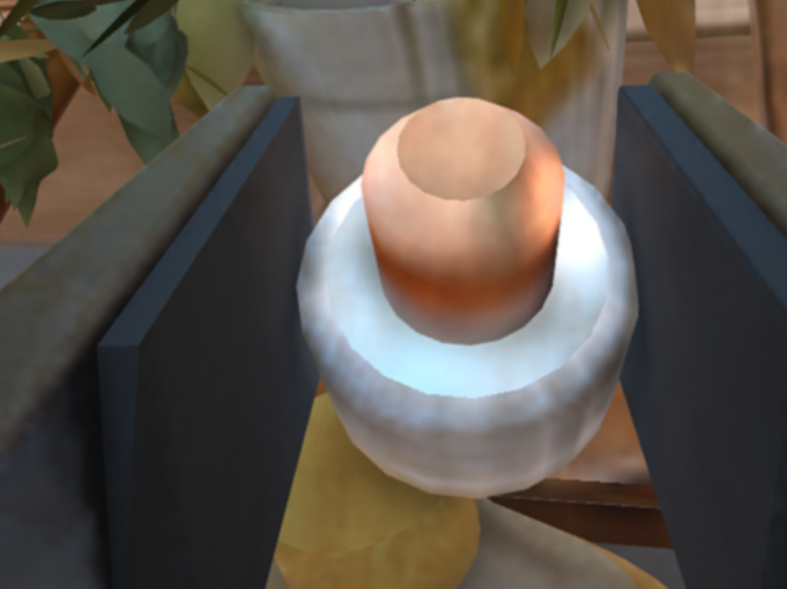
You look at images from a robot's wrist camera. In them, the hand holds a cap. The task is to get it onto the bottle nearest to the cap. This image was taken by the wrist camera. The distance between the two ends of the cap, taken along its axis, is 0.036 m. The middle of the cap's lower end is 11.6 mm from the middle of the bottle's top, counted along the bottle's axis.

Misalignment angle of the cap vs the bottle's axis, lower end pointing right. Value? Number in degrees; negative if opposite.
-2
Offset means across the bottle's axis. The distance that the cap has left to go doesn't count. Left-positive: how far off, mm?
-15.8 mm
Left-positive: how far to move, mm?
15.8 mm
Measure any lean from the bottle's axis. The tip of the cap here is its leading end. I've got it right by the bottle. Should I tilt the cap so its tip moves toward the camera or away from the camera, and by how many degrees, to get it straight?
Tip toward the camera, 24°
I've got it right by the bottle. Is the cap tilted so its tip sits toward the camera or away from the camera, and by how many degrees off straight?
Tip away from the camera, 24°
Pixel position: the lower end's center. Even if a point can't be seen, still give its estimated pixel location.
[471, 355]
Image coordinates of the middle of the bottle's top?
[352, 460]
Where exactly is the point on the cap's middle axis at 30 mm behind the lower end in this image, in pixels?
[463, 195]
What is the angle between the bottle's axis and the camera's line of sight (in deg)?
44 degrees
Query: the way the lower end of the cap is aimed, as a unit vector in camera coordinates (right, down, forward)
[0.04, 0.47, 0.88]
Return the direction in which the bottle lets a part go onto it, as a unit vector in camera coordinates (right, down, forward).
[0.17, 0.76, 0.62]
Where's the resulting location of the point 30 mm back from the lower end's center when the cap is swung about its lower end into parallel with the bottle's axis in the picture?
[415, 104]
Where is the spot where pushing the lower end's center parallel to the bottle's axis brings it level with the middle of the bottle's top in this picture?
[487, 429]
